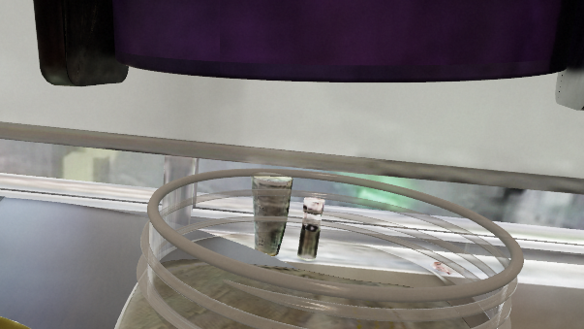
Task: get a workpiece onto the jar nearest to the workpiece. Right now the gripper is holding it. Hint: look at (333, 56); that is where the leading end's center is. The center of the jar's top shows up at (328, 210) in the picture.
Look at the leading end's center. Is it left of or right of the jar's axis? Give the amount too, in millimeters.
Left, 4 mm
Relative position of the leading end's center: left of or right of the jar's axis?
Left
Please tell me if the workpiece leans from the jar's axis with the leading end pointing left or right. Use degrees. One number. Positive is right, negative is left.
5
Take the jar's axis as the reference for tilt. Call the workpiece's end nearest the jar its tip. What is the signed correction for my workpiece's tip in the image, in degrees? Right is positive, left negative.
-5°
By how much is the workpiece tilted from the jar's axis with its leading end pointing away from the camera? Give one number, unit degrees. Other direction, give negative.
4
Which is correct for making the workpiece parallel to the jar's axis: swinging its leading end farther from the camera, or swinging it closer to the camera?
Closer
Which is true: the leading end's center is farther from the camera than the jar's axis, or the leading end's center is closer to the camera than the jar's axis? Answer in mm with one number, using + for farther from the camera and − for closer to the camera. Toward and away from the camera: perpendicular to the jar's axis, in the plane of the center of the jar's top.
-1
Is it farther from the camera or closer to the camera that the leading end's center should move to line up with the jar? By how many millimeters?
Farther, 1 mm
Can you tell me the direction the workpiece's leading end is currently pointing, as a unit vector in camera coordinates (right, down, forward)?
[0.00, 0.94, 0.35]
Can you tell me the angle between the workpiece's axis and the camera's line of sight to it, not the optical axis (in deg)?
86 deg
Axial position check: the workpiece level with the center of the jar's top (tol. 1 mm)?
No
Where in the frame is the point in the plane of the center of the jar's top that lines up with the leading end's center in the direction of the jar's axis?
(313, 209)
